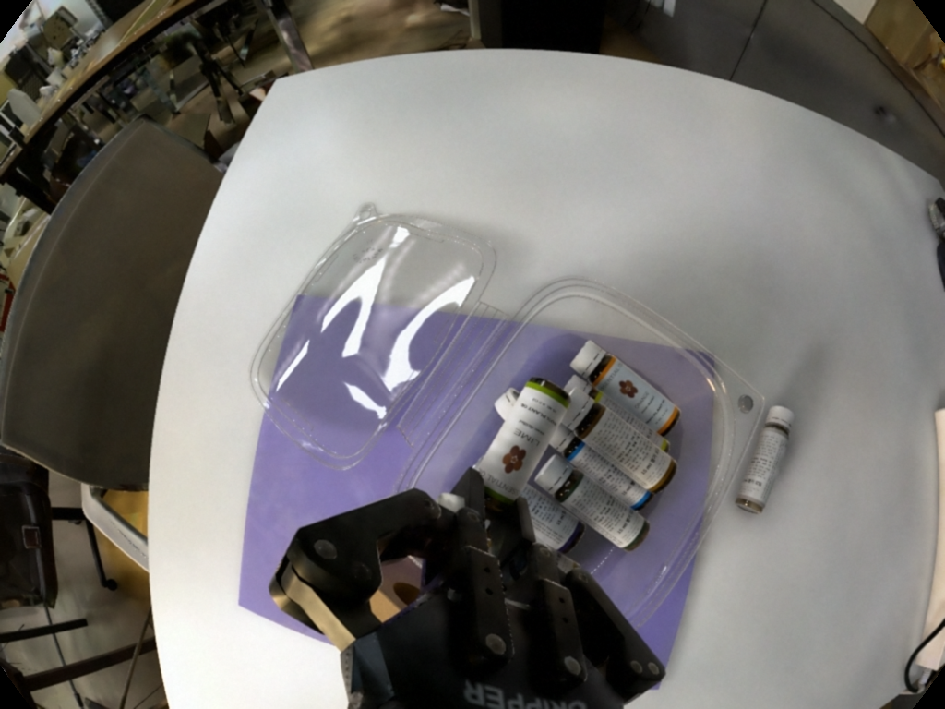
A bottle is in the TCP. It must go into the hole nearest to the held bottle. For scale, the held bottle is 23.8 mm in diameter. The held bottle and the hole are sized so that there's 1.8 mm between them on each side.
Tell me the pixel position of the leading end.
(479, 512)

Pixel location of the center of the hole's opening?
(416, 598)

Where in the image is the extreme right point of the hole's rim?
(439, 613)

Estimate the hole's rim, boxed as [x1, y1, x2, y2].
[392, 582, 440, 616]

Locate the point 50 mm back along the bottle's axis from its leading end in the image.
(532, 423)

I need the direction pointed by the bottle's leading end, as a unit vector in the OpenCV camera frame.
[-0.51, 0.84, -0.18]

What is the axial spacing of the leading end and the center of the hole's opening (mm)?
56.5 mm

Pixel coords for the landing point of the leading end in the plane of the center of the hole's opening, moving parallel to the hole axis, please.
(418, 602)

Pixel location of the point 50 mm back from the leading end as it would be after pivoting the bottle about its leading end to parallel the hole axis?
(534, 424)

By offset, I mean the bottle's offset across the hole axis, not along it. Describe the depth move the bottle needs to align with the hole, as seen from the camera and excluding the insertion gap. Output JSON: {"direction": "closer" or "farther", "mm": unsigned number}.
{"direction": "farther", "mm": 2.6}

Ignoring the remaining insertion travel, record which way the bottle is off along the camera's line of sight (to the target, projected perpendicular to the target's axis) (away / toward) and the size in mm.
Toward, 2.6 mm

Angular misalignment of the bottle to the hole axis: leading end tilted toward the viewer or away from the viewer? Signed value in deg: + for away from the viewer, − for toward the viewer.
1.3

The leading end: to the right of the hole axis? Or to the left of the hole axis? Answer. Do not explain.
right

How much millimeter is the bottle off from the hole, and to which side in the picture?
1.5 mm to the right

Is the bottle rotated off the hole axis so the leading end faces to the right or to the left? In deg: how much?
right, 1.5°

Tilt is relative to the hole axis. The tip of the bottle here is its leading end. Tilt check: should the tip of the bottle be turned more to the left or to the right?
left

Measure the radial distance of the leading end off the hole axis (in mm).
3.0 mm
